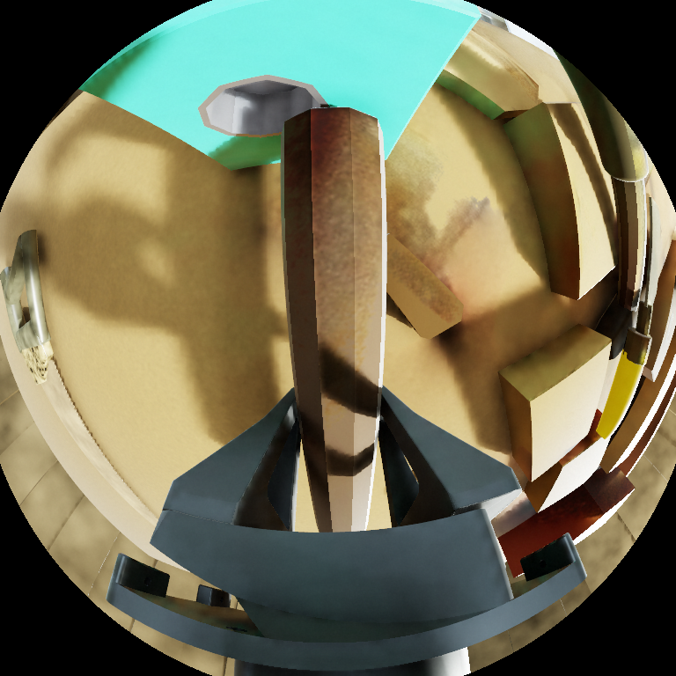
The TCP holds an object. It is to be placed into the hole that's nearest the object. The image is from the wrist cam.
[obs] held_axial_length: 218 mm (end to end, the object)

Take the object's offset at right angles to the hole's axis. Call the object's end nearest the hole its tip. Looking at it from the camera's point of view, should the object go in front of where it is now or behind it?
front
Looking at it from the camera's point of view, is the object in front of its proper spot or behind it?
behind
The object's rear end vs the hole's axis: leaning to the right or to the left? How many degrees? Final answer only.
0°
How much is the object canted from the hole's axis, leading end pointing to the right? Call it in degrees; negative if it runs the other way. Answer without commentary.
0
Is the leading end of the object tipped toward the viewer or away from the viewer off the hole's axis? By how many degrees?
0°
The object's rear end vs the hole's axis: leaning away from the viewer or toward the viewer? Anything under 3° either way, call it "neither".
neither
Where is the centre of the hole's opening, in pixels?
[262, 112]
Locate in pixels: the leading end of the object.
[331, 130]
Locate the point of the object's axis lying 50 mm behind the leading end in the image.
[334, 263]
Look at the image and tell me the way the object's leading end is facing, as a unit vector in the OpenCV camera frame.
[-0.02, -0.94, -0.34]
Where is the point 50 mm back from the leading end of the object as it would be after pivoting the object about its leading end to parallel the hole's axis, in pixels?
[333, 263]
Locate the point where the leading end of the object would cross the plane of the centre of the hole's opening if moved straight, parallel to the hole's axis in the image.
[331, 121]
